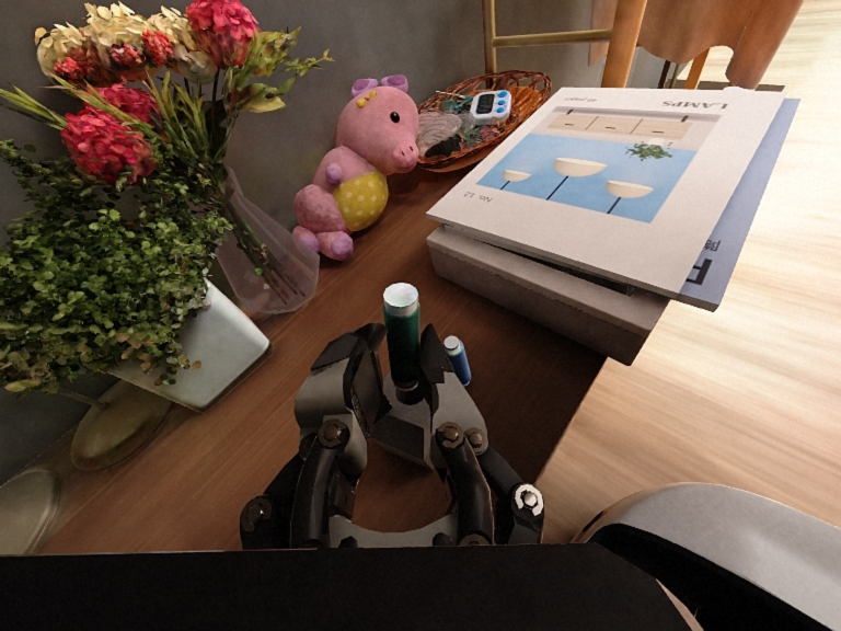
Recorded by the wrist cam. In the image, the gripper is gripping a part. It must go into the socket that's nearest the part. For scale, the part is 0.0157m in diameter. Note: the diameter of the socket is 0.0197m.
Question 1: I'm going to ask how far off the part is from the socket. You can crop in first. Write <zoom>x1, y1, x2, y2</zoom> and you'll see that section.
<zoom>310, 310, 520, 520</zoom>
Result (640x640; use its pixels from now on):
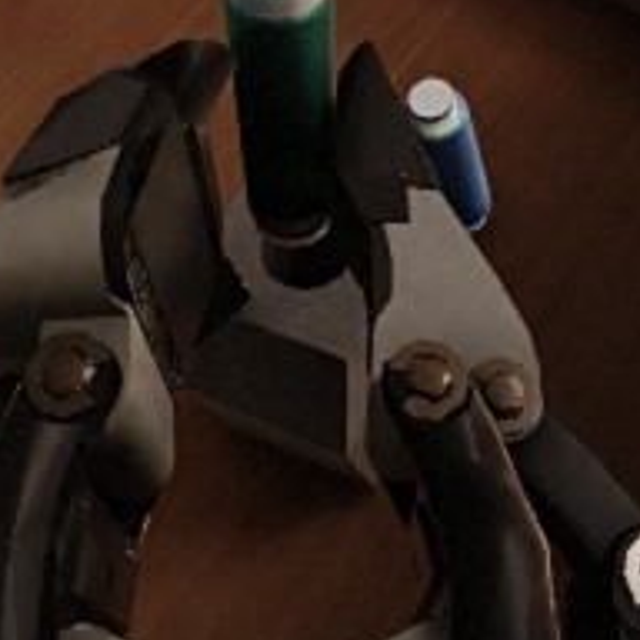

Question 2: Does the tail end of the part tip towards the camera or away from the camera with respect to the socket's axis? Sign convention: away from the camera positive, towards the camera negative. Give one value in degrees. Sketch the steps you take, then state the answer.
If it were straight, the part would be seen about 39° from end-on
It's seen about 31° from end-on
Its tail end leans 39 - 31 = 8° towards the camera, so its leading end points away from the camera
So: -8

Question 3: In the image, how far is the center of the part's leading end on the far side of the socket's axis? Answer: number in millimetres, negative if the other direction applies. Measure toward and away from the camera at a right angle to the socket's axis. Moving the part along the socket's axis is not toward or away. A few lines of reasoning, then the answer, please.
Leading end at (292, 215), socket at (305, 250)
Gap along the axis ≈ 27.0 mm
Pushed straight in, it lands at (296, 302)
Its miss has a component of 50.5 px towards the camera
Scale that way ≈ 4.03 px/mm
Offset = 50.5 / 4.03 = 12.5 mm
So: -12.5
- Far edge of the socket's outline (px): (304, 214)
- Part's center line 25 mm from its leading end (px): (287, 136)
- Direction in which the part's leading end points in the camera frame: [0.00, 0.68, 0.74]
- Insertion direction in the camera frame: [0.00, 0.78, 0.63]
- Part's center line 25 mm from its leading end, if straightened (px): (287, 120)
